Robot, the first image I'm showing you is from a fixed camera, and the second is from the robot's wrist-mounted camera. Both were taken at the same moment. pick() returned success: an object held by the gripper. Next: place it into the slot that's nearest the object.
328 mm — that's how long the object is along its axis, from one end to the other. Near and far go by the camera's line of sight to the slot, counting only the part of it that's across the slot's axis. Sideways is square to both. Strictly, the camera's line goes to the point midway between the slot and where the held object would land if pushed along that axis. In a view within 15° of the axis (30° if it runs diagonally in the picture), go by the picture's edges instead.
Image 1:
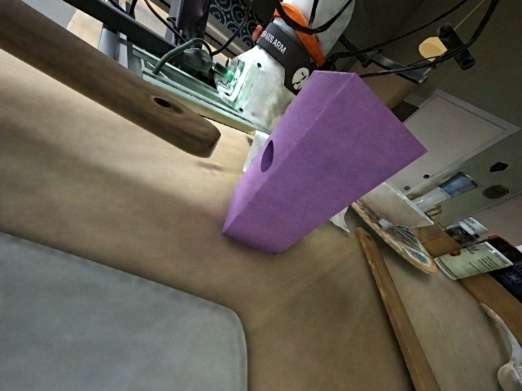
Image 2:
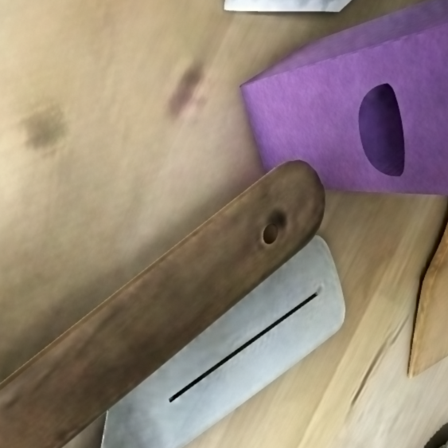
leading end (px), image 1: [215, 147]
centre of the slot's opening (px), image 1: [266, 156]
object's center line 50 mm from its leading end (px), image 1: [84, 69]
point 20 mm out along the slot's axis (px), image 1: [231, 134]
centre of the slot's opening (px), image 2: [380, 133]
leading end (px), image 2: [308, 188]
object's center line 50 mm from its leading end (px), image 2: [192, 281]
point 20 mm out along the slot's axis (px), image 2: [337, 166]
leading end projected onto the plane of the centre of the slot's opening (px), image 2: [357, 151]
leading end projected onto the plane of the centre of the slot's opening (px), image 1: [258, 172]
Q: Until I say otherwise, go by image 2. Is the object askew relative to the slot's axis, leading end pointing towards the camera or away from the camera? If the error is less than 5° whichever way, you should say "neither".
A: neither
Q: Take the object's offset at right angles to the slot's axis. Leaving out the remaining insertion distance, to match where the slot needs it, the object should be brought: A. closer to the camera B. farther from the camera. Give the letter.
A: A
